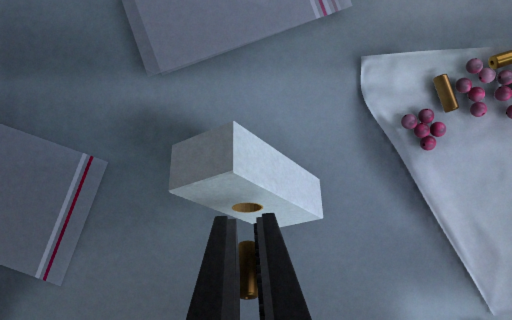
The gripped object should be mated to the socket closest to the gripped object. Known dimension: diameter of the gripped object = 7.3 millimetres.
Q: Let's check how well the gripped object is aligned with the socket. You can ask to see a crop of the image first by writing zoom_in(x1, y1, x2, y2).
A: zoom_in(160, 150, 330, 320)
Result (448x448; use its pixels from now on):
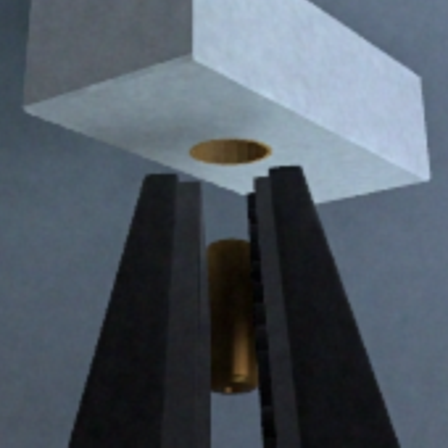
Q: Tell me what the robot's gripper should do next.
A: Tilt the gripped object's back end 6° away from the viewer, pivoting on its leading end. Shift the gripped object 4 mm away from the viewer. Then guide it straight in.
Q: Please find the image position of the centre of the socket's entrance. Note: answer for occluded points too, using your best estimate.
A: (230, 152)
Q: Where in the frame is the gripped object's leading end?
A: (231, 245)
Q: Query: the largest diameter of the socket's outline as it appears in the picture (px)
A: 74
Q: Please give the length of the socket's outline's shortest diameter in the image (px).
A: 24
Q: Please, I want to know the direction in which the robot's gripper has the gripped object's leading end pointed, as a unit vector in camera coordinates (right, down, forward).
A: [-0.02, -0.85, 0.53]
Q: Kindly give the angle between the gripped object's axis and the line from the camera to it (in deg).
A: 70
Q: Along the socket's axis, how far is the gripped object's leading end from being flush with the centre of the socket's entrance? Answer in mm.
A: 15 mm
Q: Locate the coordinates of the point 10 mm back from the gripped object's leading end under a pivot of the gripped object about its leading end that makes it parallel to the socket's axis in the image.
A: (232, 318)
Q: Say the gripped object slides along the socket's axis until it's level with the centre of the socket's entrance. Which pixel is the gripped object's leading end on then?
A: (229, 143)
